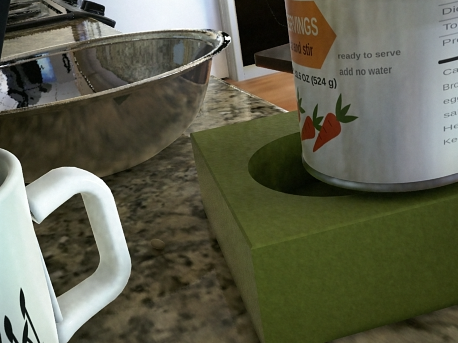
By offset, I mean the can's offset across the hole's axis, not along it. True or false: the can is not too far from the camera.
True
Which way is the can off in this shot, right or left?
It's off to the right.
